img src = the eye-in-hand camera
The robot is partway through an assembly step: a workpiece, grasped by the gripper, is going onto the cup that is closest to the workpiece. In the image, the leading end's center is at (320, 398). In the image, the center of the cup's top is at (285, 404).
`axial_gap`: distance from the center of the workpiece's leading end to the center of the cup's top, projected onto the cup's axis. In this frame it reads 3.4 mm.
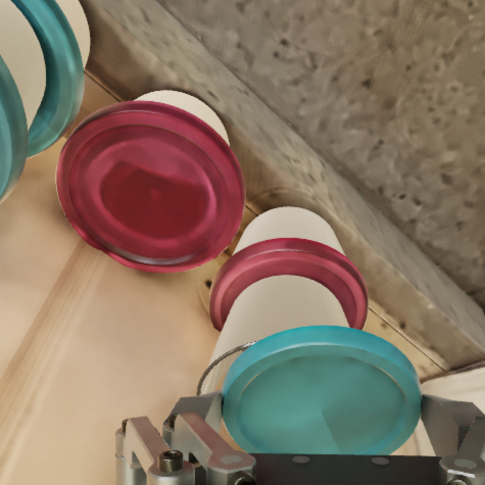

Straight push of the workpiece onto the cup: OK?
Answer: Not yet. Shift the workpiece 0.0145 m left and 0.0077 m farther from the camera. Then slide it straight on.
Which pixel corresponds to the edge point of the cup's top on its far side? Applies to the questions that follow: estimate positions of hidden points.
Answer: (288, 457)
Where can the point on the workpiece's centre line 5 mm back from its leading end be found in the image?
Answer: (320, 408)
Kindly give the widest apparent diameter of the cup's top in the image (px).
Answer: 180 px
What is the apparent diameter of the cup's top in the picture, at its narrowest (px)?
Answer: 118 px
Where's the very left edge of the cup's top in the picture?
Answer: (196, 405)
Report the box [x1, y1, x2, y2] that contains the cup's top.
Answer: [196, 339, 376, 457]
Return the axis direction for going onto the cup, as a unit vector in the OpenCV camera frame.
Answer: [0.01, -0.60, 0.80]
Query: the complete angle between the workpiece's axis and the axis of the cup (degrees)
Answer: 1°
